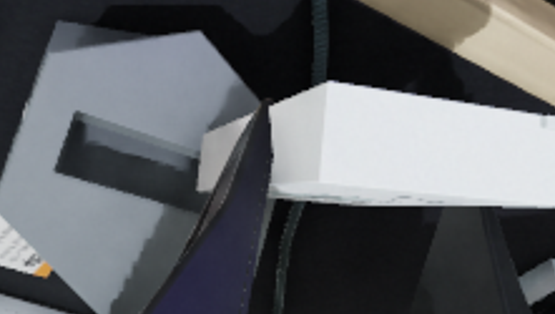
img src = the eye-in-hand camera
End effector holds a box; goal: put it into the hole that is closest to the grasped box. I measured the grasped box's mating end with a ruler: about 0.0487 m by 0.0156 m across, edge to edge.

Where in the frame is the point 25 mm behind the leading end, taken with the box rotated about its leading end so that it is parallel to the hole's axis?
(323, 168)
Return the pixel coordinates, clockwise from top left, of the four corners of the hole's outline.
(74, 110), (248, 167), (232, 224), (53, 171)
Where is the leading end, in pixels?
(283, 171)
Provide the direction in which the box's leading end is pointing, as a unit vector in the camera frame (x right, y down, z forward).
[-0.35, 0.11, 0.93]
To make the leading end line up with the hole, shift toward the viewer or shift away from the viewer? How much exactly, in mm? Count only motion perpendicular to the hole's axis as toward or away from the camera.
34.8 mm toward
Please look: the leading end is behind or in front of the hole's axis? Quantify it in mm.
34.8 mm behind
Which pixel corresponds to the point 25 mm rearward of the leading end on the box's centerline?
(317, 167)
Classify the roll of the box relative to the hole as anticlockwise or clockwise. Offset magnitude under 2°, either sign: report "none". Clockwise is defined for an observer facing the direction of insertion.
anticlockwise
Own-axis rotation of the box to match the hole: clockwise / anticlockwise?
clockwise
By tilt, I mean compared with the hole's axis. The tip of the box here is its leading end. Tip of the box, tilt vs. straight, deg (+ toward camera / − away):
-4°
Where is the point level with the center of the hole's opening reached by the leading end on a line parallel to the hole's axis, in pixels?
(277, 172)
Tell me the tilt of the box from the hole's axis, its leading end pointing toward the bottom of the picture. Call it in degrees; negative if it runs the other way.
1
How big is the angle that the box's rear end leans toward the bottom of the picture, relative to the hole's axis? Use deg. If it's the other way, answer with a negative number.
-1
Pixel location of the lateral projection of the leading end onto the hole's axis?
(161, 169)
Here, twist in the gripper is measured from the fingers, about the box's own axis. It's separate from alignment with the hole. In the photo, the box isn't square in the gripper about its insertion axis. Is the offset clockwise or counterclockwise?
Counterclockwise
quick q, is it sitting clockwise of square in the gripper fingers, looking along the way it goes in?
no
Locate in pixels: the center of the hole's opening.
(156, 169)
